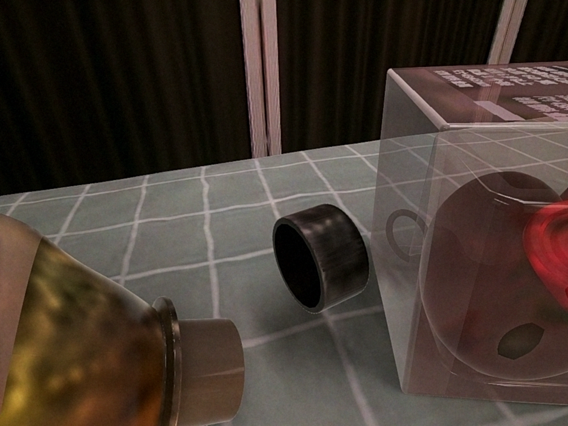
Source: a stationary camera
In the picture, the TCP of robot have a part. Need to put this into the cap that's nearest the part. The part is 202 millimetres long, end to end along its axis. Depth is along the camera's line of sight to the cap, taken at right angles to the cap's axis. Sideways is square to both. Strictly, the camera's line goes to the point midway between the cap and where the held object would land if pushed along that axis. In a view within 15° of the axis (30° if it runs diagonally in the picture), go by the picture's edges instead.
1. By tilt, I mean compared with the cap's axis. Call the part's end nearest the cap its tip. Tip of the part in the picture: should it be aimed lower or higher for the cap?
higher

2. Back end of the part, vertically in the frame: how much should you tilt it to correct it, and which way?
20°, down

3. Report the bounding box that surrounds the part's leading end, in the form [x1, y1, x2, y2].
[209, 318, 245, 420]

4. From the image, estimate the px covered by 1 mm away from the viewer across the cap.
1.3

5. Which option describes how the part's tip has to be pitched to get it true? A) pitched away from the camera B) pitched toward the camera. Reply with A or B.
B

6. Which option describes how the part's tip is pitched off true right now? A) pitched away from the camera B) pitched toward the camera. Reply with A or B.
A

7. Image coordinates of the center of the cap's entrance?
(295, 265)

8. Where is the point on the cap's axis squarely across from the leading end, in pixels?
(196, 306)

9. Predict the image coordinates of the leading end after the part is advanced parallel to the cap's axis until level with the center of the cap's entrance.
(336, 311)

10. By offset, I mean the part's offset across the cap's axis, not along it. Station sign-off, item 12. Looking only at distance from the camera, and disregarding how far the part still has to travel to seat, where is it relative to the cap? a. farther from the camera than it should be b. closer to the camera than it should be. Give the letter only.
b

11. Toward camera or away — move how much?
13 mm away from the camera.

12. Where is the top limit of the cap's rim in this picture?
(278, 225)

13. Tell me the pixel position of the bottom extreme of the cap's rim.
(314, 307)

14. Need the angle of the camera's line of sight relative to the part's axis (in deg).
68°

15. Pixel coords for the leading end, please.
(225, 367)

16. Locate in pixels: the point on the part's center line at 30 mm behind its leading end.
(77, 383)

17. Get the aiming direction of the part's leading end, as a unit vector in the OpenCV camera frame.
[0.86, 0.12, 0.50]
